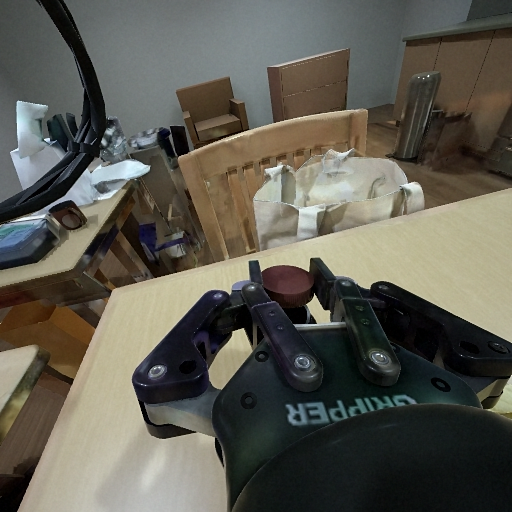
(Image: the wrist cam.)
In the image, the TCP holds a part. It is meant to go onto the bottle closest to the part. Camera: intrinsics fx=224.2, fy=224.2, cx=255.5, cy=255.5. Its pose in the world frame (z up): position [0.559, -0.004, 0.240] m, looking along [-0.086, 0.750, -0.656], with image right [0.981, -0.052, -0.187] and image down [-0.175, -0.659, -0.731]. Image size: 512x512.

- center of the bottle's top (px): [287, 314]
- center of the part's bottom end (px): [285, 290]
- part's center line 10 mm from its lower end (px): [285, 278]
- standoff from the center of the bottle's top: 21.5 mm
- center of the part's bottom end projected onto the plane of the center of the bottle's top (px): [288, 307]

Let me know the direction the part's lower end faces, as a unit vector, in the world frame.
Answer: [-0.18, -0.27, -0.94]

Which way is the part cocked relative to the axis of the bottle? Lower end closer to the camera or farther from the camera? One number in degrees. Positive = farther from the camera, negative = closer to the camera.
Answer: -16

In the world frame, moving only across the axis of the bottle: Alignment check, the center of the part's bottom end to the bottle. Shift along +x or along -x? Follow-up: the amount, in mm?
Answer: 1.7 mm -x

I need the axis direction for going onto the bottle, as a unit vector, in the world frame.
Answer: [0.00, 0.00, -1.00]

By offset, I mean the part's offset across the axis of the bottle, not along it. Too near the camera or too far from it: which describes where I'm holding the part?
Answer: Too far from it.

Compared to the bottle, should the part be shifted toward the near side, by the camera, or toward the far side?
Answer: Toward the near side, 6.3 mm.

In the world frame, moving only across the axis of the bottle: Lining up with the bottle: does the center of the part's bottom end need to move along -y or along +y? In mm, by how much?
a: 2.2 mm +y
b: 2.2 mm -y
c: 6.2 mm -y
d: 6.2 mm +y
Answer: c

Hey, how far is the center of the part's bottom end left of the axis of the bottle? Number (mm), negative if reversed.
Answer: -1.6

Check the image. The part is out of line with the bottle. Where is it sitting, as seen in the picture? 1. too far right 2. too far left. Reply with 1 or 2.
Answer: 1

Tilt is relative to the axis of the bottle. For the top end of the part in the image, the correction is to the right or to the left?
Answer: left

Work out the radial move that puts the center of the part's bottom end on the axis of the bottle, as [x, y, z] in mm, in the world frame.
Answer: [-1.7, -6.2, 0.0]
